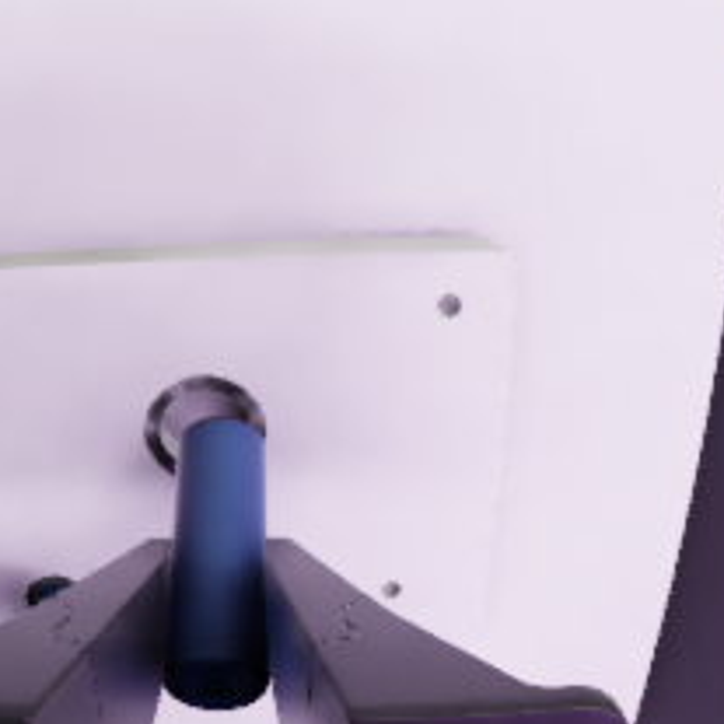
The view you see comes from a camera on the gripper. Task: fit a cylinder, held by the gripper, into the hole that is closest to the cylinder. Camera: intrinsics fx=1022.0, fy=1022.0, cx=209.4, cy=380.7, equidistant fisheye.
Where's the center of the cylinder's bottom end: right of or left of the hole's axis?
right
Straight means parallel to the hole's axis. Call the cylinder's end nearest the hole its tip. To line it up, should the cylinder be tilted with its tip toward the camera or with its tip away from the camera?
Tilt it 18° with its tip away from the camera.
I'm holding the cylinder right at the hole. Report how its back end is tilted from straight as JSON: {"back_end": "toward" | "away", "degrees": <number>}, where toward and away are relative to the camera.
{"back_end": "away", "degrees": 18}
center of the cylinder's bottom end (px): (221, 444)
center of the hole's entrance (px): (204, 431)
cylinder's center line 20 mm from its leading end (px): (219, 533)
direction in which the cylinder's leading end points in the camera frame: [0.03, -0.69, 0.72]
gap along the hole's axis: 5.8 mm
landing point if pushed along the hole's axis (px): (221, 429)
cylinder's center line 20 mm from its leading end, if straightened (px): (222, 505)
